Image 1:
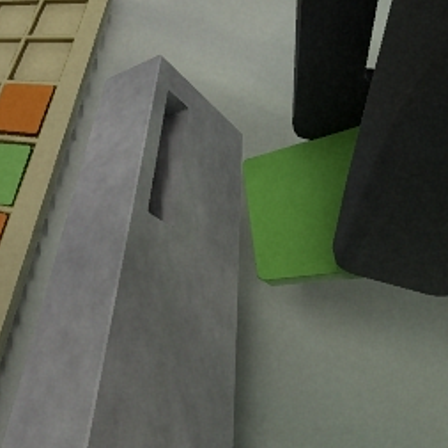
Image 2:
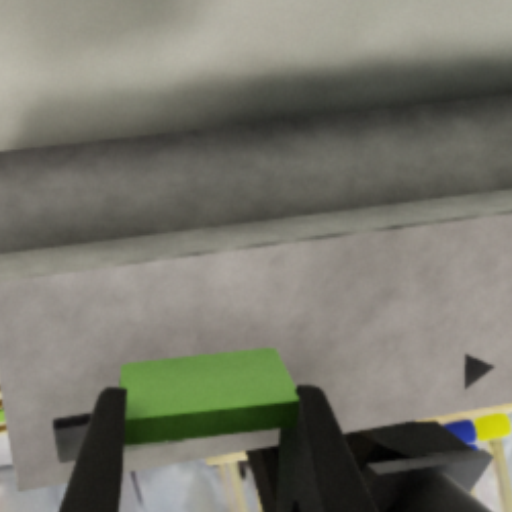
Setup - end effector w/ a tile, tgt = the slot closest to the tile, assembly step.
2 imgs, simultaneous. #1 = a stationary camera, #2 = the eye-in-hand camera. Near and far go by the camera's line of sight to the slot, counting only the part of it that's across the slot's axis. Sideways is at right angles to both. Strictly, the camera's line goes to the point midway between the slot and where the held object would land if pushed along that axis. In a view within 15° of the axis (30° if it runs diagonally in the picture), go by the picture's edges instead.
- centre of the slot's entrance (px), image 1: (170, 153)
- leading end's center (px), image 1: (252, 217)
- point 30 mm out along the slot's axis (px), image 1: (324, 119)
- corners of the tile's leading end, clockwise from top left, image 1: (240, 160), (249, 168), (267, 287), (257, 280)
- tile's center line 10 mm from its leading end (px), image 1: (305, 207)
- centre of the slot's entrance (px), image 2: (139, 427)
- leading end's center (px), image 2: (199, 366)
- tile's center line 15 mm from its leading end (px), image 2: (206, 398)
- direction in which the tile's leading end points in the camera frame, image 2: [-0.08, -0.29, 0.95]
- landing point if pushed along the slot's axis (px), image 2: (185, 344)
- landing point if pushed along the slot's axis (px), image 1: (203, 221)
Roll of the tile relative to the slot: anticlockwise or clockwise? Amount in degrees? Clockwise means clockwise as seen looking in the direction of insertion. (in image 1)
0 deg
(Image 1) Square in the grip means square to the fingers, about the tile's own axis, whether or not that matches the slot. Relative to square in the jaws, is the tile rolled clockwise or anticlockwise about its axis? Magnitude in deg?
10 deg anticlockwise
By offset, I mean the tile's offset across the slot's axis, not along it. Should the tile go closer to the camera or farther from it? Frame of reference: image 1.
Closer
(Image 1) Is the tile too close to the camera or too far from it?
Too far
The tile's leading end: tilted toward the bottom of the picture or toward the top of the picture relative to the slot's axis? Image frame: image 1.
down
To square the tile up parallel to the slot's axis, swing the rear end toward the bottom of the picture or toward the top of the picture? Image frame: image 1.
down
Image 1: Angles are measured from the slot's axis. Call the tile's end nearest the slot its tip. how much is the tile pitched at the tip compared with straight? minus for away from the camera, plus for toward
+6°
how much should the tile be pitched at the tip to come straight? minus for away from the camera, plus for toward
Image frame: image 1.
-6°
